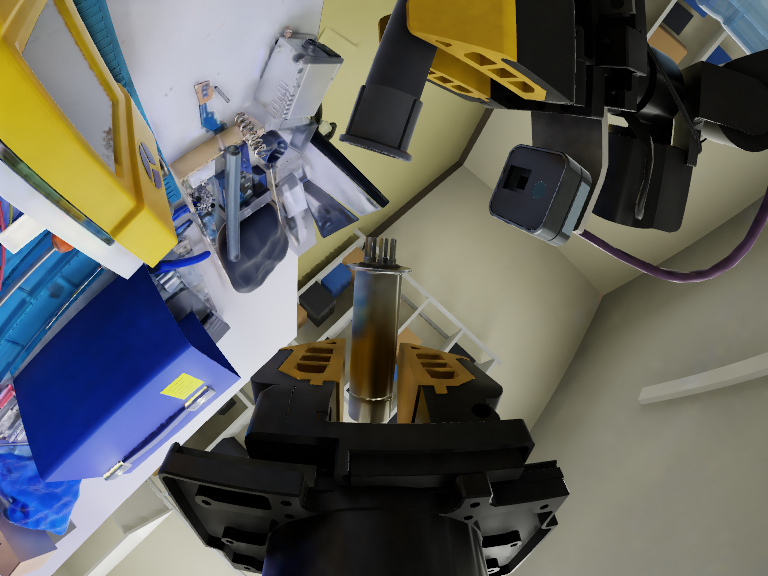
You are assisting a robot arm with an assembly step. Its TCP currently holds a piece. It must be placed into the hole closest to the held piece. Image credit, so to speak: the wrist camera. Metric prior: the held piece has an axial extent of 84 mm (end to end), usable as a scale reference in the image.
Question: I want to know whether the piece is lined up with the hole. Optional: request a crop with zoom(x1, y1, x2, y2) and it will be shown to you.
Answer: zoom(240, 100, 500, 360)
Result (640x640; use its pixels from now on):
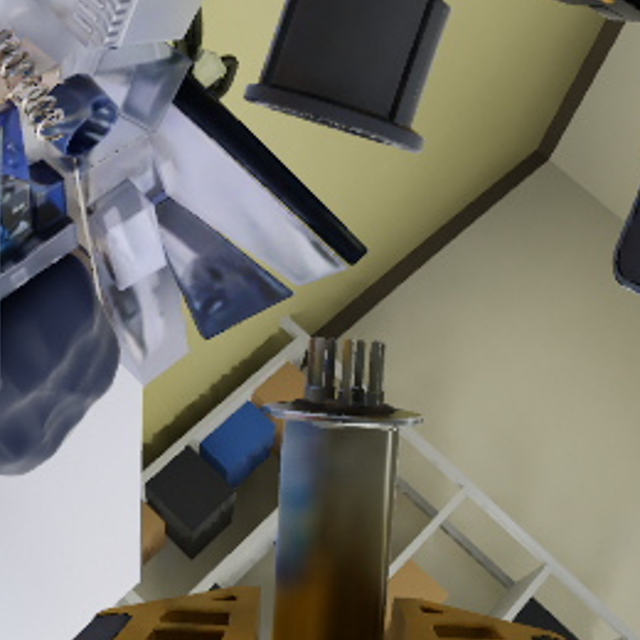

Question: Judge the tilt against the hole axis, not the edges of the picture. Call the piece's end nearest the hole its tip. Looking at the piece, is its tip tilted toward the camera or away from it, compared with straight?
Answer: away

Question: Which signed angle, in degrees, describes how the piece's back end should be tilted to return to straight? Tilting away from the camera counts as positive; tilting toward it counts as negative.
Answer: +13°

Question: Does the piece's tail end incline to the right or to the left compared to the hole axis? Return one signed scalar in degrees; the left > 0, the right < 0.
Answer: -14

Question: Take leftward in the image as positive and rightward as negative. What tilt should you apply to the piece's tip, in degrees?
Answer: -14°

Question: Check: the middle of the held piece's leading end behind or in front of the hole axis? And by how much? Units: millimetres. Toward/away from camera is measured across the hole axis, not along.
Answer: Hard to tell from this view: probably between 0 mm and 30 mm behind. I'd look again from closer, or from another side.
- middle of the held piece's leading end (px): (347, 338)
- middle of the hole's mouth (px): (331, 125)
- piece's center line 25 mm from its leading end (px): (338, 478)
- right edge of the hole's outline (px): (394, 145)
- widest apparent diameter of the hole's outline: 132 px
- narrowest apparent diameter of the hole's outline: 4 px
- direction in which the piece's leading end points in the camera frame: [0.07, -0.99, -0.14]
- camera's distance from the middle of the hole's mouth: 14.1 cm
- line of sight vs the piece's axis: 90 degrees
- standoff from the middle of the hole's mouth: 34 mm
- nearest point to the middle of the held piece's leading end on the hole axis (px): (268, 323)
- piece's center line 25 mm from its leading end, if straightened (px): (305, 465)
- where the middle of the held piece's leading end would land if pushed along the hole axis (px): (411, 152)
